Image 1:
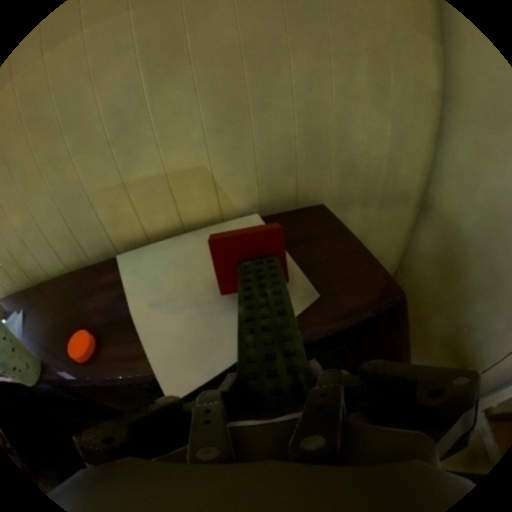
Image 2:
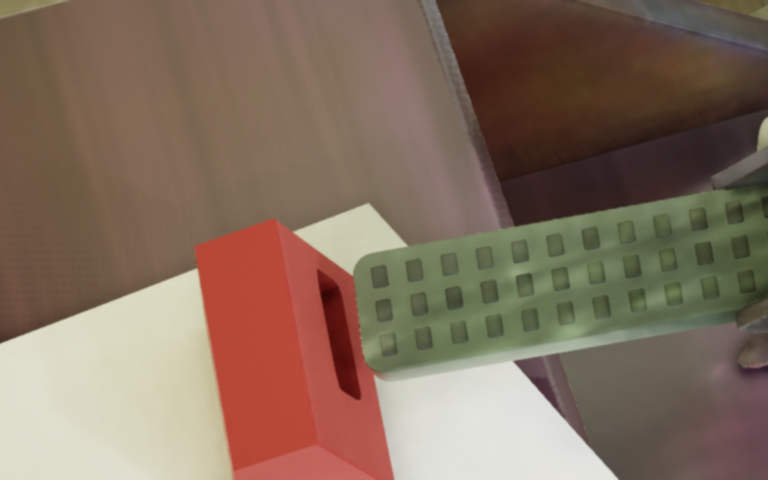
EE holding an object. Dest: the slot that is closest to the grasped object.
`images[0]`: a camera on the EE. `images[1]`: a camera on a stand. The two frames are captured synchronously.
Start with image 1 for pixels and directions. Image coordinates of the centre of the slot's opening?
(259, 266)

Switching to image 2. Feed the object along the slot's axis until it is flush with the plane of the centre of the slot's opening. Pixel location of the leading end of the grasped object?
(332, 331)

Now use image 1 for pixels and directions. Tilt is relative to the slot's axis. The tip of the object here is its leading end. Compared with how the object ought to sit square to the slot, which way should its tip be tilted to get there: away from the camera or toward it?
Away from the camera

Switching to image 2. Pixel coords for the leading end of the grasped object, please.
(361, 321)

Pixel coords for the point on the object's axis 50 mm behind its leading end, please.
(495, 298)

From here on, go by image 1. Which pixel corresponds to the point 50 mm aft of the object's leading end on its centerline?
(263, 293)

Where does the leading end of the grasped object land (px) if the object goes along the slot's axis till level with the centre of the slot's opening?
(258, 261)

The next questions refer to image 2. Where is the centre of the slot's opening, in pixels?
(339, 335)

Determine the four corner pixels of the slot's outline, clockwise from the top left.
(315, 266), (339, 284), (363, 403), (338, 388)

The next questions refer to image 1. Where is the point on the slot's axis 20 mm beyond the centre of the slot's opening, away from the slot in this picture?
(261, 272)

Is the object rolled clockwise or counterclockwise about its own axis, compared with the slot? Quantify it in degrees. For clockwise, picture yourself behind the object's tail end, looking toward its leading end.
counterclockwise, 3.1°

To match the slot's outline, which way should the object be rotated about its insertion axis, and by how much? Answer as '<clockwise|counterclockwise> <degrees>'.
clockwise 3.1

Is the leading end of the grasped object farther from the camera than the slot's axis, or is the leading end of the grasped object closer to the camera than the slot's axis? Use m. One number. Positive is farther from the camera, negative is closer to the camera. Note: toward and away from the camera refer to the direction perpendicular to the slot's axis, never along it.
-0.0064

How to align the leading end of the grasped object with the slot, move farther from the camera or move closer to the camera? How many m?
farther, 0.0064 m

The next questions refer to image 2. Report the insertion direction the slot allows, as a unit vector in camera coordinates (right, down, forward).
[-0.90, 0.31, 0.29]

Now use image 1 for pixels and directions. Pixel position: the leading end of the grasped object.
(259, 265)
